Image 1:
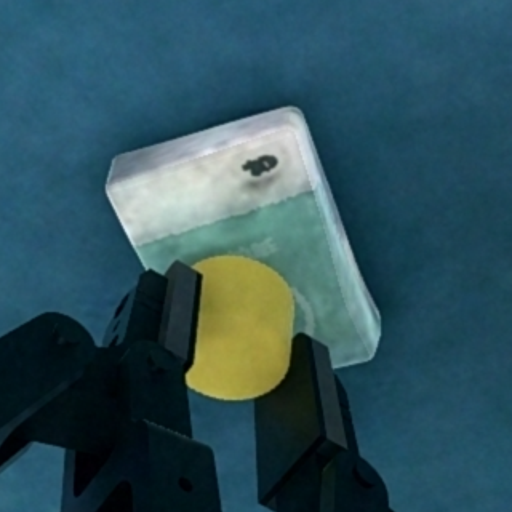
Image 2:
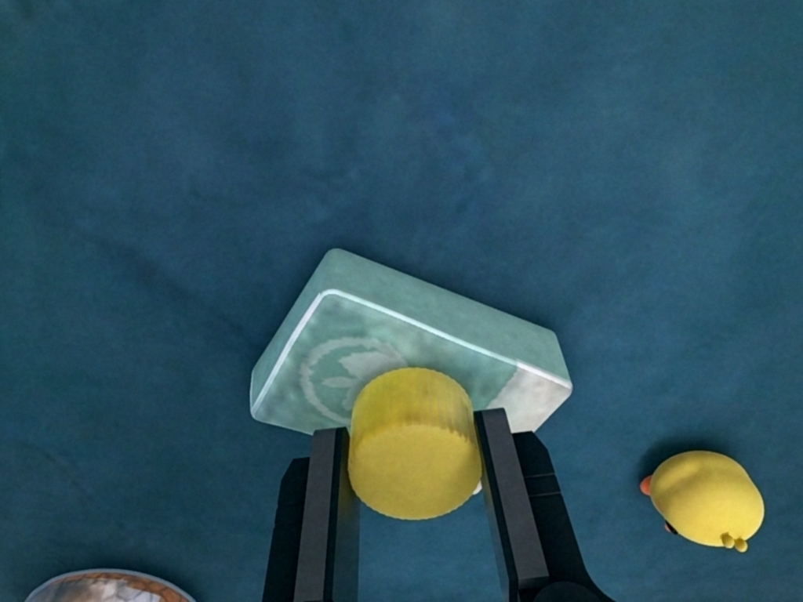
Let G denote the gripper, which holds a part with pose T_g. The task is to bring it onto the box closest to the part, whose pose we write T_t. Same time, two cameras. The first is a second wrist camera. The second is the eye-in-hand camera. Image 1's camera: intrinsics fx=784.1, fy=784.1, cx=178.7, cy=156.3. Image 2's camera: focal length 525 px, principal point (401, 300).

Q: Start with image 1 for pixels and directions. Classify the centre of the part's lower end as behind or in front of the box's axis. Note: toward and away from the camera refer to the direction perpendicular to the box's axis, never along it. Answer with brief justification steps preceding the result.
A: Image 1: leading end at (234, 301), box at (246, 276)
Image 2: leading end at (412, 416), box at (411, 409)
Let g be the gap along the axis, d the offset away from image 1's camera, and s the offset to the right in image 1
s ≈ -2.3 mm
In image 1 it looks 6.4 mm out along the axis: 0.58 g + 0.81 d + 0.01 s = 6.4
In image 2 it looks 1.6 mm out along the axis: 0.72 g - 0.59 d + 0.38 s = 1.6
Solving: g = 6.3 mm, d = 3.4 mm
So: behind
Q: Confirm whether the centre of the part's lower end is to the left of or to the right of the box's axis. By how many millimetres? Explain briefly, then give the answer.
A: Leading end at (234, 301), box at (246, 276)
Gap along the axis ≈ 6.2 mm
Pushed straight on, it lands at (236, 286)
Its miss has a component of 9.0 px to the left
Scale that way ≈ 3.89 px/mm
Offset = 9.0 / 3.89 = 2.3 mm
So: left, 2.3 mm
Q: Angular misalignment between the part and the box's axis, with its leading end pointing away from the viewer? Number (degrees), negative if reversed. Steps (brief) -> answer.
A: If it were straight, the part would be seen about 37° from end-on
It's seen about 43° from end-on
Its back end leans 43 - 37 = 6° away from the viewer, so its leading end points toward the viewer
So: -6
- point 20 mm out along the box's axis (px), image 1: (241, 326)
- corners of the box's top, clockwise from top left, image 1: (102, 187), (291, 127), (380, 361), (208, 398)
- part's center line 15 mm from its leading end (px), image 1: (227, 344)
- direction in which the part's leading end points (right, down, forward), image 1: [0.17, -0.53, 0.83]
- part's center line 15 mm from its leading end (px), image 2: (414, 460)
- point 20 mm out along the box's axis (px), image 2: (416, 472)
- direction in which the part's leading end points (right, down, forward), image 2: [-0.01, -0.47, 0.88]
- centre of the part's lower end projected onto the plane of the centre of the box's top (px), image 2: (411, 398)
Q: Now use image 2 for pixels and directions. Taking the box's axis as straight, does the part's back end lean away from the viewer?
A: no
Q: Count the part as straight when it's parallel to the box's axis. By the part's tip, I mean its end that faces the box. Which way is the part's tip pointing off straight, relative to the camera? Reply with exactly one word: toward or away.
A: away
